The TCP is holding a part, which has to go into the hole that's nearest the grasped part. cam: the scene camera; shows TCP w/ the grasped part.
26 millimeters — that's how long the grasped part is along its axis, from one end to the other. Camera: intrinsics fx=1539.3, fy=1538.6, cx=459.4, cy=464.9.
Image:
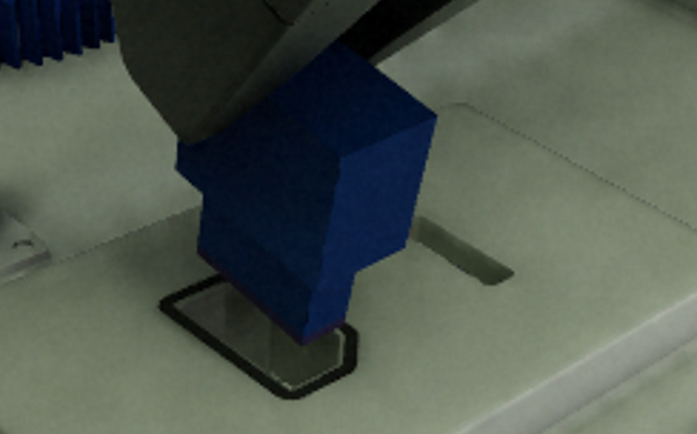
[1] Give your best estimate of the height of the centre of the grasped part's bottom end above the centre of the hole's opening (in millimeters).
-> 6.4 mm

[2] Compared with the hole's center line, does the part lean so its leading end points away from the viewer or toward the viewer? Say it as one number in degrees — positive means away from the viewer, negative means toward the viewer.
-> 8

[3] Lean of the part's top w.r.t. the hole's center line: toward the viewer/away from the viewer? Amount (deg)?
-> toward, 8 degrees

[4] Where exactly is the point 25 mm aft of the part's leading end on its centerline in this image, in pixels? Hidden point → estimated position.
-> [311, 84]

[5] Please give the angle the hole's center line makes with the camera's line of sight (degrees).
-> 54 degrees

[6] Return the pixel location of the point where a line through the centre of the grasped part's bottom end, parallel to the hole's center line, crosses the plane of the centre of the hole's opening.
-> [276, 335]

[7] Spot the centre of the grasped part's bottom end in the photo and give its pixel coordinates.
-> [277, 284]

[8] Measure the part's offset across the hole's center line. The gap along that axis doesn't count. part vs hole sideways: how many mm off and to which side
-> 1.1 mm, right

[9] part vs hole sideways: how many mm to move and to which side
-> 1.1 mm, left

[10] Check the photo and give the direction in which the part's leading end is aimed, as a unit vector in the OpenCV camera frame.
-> [-0.21, 0.65, 0.73]

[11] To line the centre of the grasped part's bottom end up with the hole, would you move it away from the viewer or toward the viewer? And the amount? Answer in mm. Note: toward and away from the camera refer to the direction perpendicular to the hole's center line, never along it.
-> away, 1.3 mm

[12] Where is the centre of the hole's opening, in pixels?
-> [265, 327]

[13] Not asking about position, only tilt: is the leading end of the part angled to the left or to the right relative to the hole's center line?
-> left
